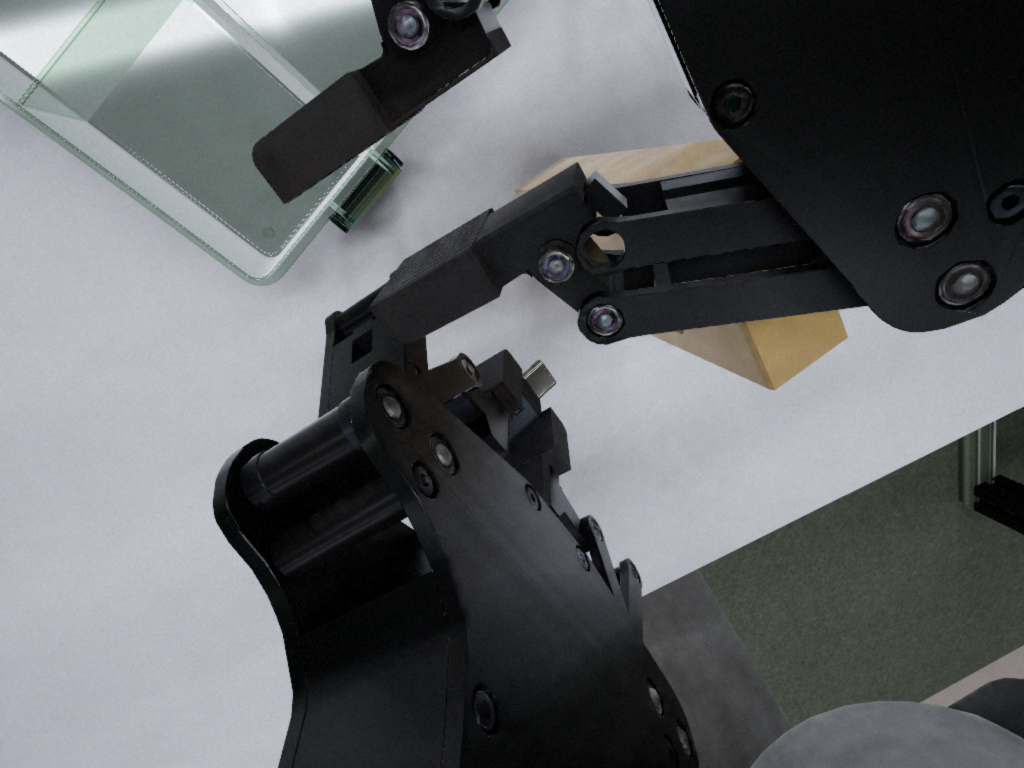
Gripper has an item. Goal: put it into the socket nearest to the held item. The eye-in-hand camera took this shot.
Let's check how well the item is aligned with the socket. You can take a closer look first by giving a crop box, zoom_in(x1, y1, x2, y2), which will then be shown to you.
zoom_in(490, 200, 730, 440)
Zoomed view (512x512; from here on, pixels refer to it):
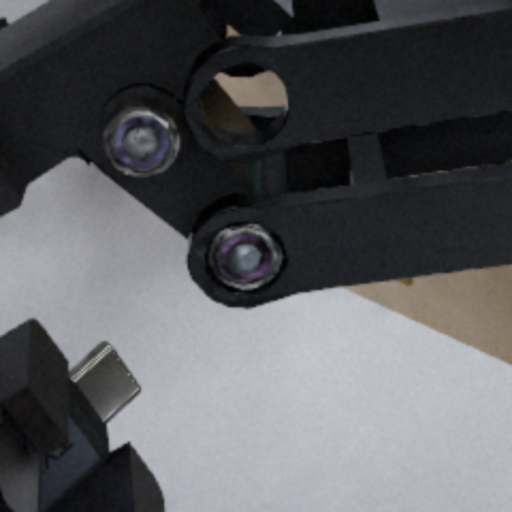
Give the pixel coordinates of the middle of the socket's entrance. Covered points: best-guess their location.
(376, 234)
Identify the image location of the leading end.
(122, 365)
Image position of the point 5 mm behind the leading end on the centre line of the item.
(92, 393)
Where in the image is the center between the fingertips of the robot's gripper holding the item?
(36, 441)
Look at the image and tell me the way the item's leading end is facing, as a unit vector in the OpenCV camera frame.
[0.72, -0.66, 0.21]
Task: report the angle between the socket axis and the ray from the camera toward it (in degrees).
71°
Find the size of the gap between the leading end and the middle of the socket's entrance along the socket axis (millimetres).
35.1 mm
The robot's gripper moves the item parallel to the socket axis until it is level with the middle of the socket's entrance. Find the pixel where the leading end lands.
(360, 199)
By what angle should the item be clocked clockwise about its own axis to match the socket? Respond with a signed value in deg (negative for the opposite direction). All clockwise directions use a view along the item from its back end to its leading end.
-2
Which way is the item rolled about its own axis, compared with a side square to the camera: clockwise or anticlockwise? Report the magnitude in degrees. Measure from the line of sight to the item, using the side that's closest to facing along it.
clockwise, 28°
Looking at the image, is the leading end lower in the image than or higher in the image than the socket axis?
higher
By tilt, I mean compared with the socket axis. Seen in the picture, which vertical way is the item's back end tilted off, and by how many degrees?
Down, 8°
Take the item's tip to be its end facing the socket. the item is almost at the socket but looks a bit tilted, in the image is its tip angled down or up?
its tip is angled up.
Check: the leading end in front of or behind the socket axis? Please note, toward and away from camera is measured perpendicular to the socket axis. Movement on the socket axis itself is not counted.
in front
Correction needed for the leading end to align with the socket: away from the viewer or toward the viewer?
away
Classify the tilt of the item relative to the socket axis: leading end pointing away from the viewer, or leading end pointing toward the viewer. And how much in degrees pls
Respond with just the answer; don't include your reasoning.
away, 8°
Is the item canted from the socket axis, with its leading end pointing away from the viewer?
yes
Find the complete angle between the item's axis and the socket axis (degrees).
11°
